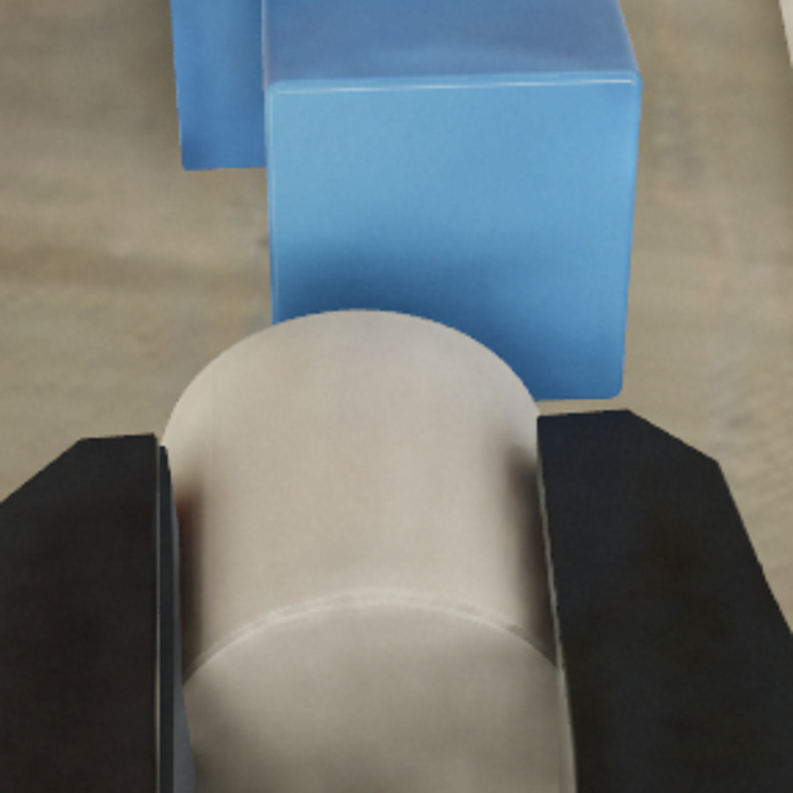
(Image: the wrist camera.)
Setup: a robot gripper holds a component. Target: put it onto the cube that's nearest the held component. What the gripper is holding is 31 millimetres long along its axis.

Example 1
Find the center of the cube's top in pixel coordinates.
(451, 250)
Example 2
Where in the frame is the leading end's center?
(353, 461)
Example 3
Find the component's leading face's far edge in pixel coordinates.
(370, 602)
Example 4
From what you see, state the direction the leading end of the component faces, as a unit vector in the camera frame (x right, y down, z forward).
[-0.02, -0.63, 0.78]
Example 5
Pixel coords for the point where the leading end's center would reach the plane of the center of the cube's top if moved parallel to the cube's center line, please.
(349, 407)
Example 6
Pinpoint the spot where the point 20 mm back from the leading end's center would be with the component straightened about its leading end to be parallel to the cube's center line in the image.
(365, 631)
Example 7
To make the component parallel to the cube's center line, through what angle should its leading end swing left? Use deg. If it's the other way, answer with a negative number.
0
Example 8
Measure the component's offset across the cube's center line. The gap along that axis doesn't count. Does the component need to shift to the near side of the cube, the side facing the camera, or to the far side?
near
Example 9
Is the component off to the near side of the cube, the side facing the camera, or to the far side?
far
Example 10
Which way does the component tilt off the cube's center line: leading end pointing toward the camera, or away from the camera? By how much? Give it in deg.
4 deg toward
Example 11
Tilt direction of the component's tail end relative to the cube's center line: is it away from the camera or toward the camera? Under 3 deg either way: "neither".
away
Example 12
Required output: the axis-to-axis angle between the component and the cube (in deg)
4
